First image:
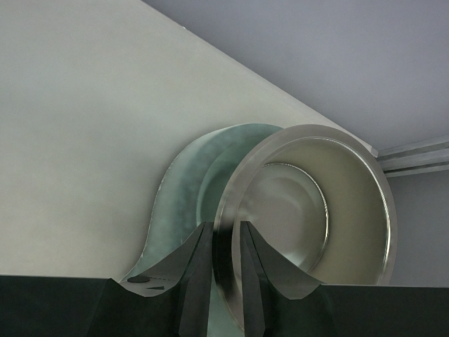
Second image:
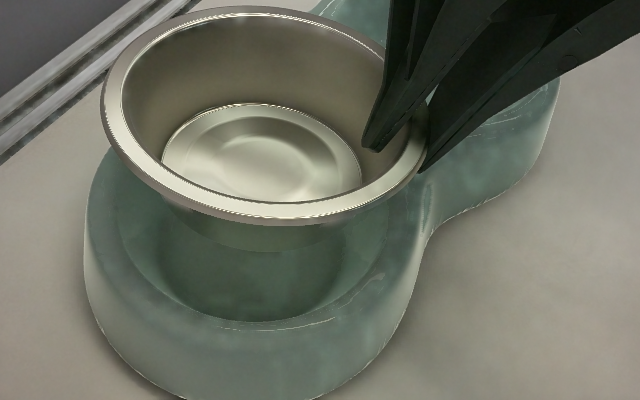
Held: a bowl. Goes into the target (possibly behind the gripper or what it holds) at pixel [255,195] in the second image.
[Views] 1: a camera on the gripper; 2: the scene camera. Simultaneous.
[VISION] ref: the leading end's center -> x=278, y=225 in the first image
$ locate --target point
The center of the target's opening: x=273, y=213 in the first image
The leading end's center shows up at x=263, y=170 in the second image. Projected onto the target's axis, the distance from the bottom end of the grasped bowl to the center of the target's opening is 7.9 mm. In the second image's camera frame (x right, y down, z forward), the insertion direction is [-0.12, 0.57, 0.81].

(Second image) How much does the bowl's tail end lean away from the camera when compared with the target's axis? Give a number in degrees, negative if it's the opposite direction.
7
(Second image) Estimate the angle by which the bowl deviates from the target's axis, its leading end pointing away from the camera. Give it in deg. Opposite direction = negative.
-7
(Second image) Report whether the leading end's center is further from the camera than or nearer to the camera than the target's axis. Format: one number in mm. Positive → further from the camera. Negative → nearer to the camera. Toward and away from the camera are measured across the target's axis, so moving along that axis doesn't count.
8
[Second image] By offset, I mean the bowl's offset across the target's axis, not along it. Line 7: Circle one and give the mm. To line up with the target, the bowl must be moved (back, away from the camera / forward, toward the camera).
Forward, toward the camera, 8 mm
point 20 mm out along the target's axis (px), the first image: x=289, y=213
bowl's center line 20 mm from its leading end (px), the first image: x=295, y=230
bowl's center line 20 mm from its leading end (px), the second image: x=266, y=138
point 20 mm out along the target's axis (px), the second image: x=257, y=168
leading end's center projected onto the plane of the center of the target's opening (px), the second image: x=262, y=181
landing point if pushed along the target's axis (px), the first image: x=272, y=224
